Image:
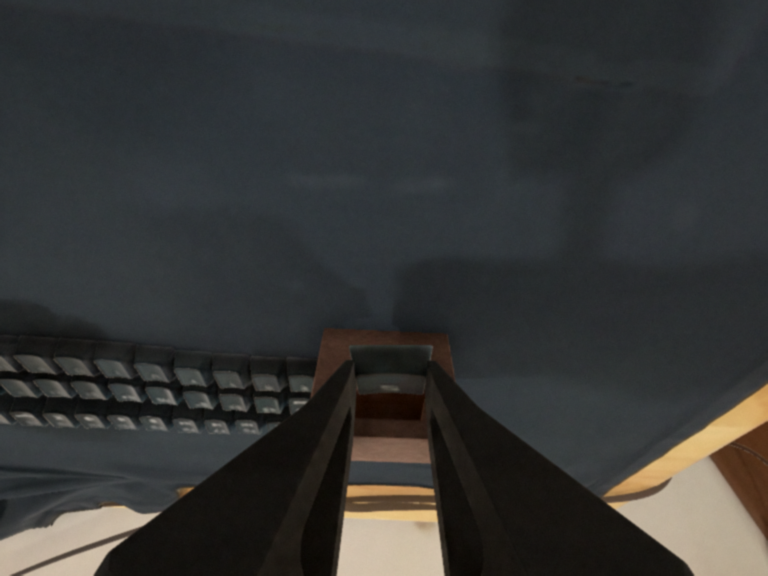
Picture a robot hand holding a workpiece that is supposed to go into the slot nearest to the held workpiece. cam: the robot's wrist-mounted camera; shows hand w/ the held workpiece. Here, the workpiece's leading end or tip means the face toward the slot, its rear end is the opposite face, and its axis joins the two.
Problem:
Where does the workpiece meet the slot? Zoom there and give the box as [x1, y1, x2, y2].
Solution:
[310, 320, 460, 470]
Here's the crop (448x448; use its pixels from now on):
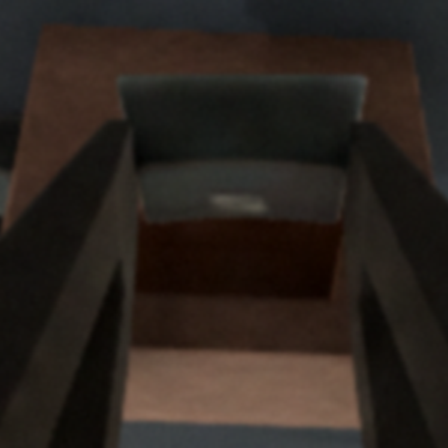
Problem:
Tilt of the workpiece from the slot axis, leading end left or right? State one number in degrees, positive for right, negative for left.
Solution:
3
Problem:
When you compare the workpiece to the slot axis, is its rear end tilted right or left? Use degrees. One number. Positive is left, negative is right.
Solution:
3
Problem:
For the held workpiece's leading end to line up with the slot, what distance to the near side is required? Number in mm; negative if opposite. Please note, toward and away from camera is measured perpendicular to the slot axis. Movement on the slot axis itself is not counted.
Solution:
0
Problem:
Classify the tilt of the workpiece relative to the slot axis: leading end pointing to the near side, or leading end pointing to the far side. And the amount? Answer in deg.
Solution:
Far side, 5°
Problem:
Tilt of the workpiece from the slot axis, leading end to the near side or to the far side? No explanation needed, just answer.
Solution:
Far side
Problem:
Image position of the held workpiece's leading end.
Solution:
(241, 189)
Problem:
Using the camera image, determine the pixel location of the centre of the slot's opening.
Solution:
(234, 250)
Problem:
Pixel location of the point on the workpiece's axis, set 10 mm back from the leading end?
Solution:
(241, 145)
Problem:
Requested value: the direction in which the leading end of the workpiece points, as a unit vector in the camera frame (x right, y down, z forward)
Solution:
[0.01, 0.70, 0.72]
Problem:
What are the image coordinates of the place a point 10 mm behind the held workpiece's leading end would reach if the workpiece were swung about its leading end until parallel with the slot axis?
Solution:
(247, 139)
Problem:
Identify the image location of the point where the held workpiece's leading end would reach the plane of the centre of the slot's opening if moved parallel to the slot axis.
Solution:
(234, 246)
